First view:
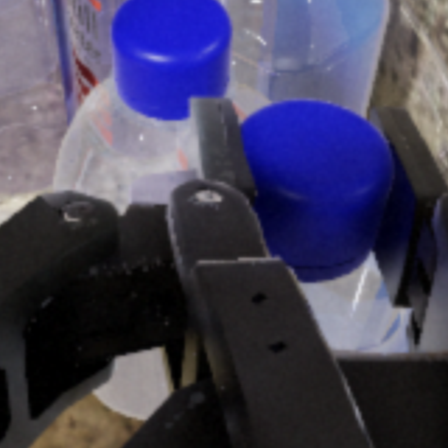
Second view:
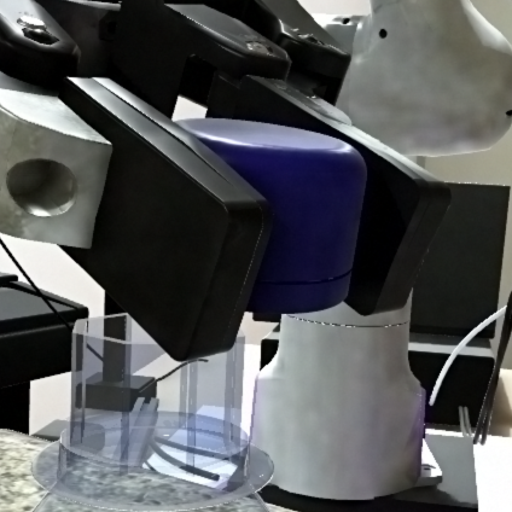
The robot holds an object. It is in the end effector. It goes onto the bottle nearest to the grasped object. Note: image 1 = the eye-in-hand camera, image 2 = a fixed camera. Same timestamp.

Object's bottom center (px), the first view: (299, 225)
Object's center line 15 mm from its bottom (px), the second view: (258, 174)

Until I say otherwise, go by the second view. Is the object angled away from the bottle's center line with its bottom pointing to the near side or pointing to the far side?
Far side

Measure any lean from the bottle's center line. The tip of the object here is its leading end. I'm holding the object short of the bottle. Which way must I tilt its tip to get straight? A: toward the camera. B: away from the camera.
A
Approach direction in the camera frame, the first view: [0.01, 0.62, 0.78]
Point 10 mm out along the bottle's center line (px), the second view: (162, 253)
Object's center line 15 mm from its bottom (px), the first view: (311, 165)
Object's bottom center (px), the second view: (244, 279)
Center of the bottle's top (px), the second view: (159, 327)
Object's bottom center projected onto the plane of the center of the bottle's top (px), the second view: (242, 323)

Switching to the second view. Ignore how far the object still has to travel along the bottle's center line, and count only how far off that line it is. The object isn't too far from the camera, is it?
Yes, it is.
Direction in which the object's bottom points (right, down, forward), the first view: [-0.05, 0.74, 0.67]
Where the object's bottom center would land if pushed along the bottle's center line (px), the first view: (295, 243)
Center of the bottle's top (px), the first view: (358, 257)
